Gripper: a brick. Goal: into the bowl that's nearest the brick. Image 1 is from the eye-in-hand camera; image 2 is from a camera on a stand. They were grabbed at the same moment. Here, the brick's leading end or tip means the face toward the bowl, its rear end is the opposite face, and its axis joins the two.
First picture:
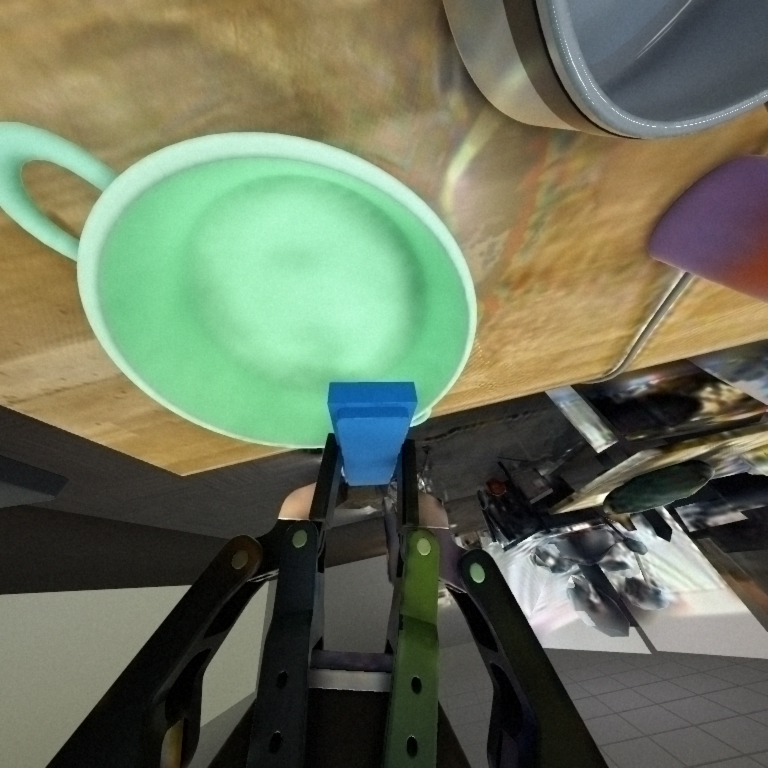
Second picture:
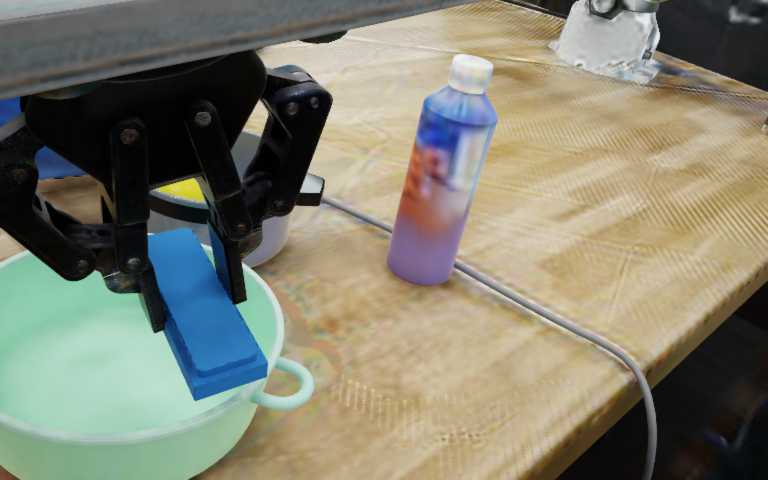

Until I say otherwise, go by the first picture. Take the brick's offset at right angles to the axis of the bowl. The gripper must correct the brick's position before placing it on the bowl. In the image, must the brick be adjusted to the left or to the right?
To the left

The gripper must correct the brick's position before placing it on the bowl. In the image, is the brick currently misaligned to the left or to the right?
To the right

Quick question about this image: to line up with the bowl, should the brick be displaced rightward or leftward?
It should be displaced leftward.

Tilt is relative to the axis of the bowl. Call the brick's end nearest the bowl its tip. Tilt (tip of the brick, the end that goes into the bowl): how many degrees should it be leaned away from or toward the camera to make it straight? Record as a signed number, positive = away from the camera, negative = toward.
5°

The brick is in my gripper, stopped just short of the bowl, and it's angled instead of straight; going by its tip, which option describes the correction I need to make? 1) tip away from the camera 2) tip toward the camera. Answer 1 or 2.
1

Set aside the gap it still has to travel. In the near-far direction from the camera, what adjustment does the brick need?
Move it nearer the camera.

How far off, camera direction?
30.7 mm too far from the camera.

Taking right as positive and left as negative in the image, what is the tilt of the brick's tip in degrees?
6°
